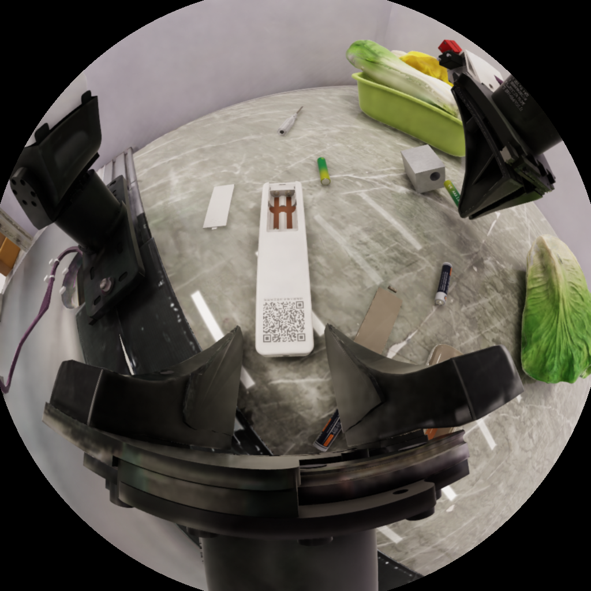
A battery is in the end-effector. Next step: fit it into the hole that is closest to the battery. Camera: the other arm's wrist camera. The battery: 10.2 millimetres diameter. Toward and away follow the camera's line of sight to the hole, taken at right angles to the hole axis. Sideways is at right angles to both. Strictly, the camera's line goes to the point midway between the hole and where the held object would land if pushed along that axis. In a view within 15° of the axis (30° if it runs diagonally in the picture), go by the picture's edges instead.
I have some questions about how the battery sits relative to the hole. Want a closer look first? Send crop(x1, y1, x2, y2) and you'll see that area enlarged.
crop(370, 150, 470, 250)
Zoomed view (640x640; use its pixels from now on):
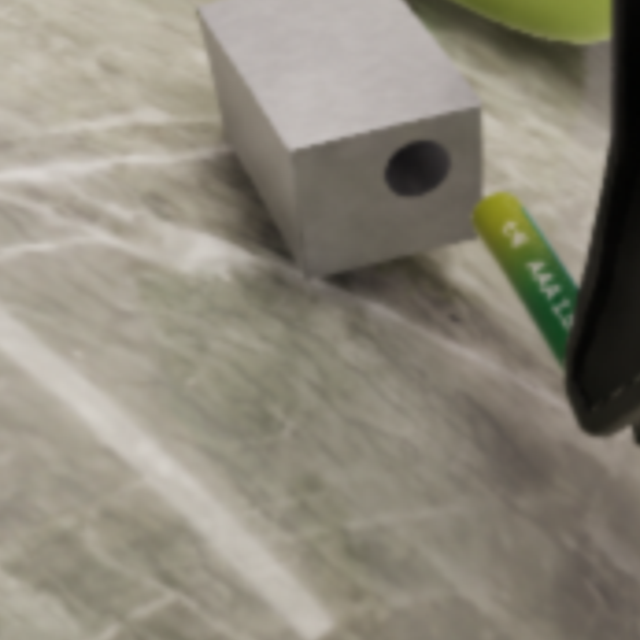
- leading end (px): (494, 212)
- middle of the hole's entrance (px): (417, 168)
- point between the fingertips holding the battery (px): (588, 343)
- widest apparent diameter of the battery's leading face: 54 px
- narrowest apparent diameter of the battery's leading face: 39 px
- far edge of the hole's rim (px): (432, 190)
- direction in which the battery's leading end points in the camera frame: [-0.05, -0.92, 0.38]
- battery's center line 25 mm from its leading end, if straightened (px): (560, 319)
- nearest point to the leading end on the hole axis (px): (461, 238)
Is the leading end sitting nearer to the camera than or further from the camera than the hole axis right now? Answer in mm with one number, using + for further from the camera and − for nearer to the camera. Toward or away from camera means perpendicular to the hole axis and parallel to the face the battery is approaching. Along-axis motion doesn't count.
-1.4
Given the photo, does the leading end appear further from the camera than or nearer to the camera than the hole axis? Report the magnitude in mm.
nearer, 1.4 mm
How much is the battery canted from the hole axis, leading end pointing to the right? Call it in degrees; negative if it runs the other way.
-2
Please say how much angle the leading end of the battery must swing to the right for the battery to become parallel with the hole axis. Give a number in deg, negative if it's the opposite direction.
2
